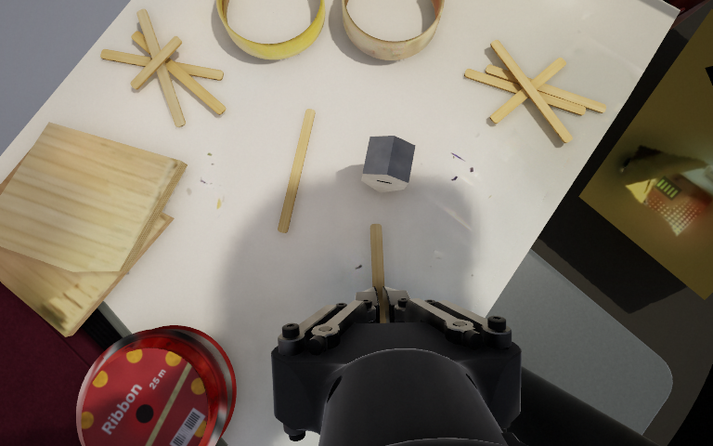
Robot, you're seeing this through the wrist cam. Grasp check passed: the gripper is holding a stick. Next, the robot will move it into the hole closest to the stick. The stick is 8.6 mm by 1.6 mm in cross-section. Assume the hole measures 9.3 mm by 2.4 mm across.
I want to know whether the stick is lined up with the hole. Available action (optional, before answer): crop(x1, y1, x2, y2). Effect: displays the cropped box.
crop(320, 160, 450, 290)
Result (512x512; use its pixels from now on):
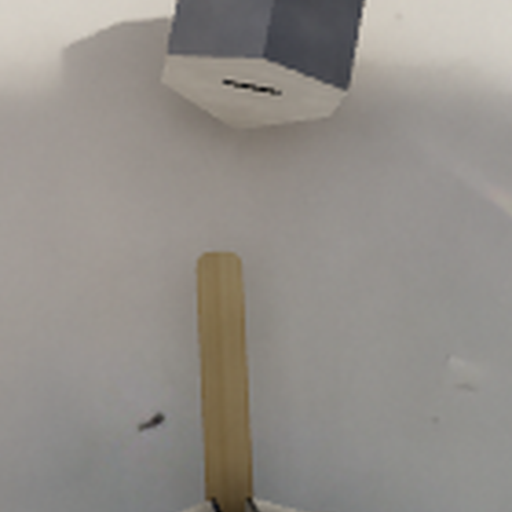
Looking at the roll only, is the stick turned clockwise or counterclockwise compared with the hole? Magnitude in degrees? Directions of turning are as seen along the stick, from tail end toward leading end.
Can't tell exactly from this view: probably between 0 degrees and 38 degrees counterclockwise. A closer look or another angle would help.
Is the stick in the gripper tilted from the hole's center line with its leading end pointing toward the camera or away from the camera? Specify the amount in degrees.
Away, 1 degree
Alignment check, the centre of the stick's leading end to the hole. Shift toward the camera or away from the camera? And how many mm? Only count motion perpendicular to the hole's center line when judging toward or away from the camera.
Unclear from this view: somewhere between 3 mm toward and 9 mm away. A closer look or another angle would help.
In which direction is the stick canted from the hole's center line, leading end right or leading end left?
Left
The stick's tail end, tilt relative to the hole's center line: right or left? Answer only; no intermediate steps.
Right
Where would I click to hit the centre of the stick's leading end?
(218, 252)
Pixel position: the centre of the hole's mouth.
(251, 87)
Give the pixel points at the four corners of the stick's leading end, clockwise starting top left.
(196, 252), (239, 250), (240, 251), (197, 254)
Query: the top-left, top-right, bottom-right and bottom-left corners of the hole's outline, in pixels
(228, 81), (275, 90), (274, 93), (227, 84)
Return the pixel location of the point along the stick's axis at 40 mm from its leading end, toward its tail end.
(228, 468)
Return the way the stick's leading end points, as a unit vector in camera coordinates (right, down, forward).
[-0.04, -0.99, 0.17]
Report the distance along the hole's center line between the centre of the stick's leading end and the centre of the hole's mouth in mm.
33 mm
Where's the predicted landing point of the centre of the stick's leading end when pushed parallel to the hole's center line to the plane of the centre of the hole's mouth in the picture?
(251, 83)
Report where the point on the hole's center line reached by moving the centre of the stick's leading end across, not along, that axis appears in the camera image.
(219, 254)
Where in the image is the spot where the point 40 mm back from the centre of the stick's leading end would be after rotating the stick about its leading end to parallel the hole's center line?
(177, 464)
